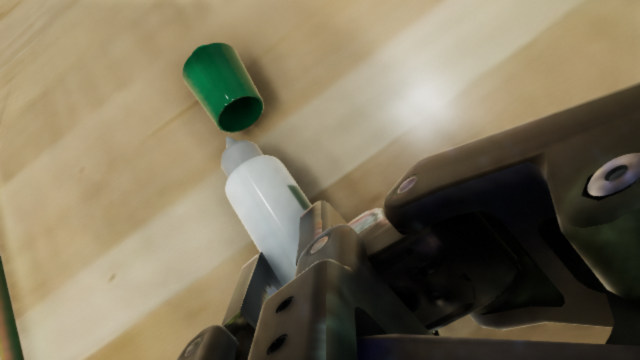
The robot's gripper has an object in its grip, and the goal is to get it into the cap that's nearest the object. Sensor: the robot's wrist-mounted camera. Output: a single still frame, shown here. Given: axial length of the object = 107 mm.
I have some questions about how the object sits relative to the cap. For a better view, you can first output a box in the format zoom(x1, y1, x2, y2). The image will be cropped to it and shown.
zoom(160, 60, 380, 280)
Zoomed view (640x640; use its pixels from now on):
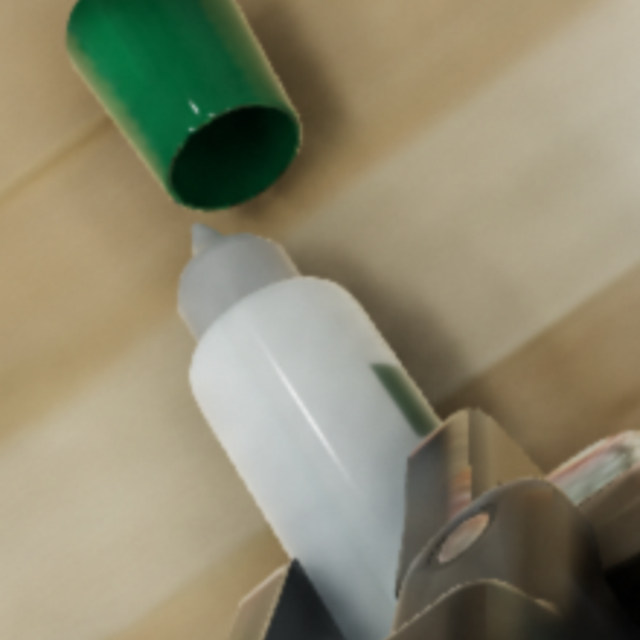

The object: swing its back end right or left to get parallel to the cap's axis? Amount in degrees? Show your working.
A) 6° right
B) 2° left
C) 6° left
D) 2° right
Leading end at [196, 226]
30 mm back along its center line: [344, 455]
If it were straight, that would be at [335, 459]
The difference has a component of 9.0 px right
At about 11.2 px/mm, that's 9.0 / 11.2 = 0.8 mm
Its back end leans asin(0.8 / 30) = 2° that way, so its leading end points left
Answer: B

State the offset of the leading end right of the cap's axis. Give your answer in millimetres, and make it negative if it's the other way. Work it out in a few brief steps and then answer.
Leading end at [196, 226], cap at [234, 158]
Gap along the axis ≈ 4.6 mm
Pushed straight in, it lands at [177, 194]
Its miss has a component of 68.0 px left
Scale that way ≈ 10.1 px/mm
Offset = 68.0 / 10.1 = 6.7 mm
Answer: -6.7

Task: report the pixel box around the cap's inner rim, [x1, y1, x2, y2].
[171, 105, 296, 207]

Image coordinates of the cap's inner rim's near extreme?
[212, 119]

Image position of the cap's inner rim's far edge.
[255, 194]

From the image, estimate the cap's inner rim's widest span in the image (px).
137

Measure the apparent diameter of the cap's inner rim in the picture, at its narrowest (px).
85

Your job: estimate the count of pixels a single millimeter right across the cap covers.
10.1

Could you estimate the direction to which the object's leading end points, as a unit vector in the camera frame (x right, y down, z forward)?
[-0.52, -0.72, 0.47]

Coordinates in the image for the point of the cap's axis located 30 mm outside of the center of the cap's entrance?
[375, 380]
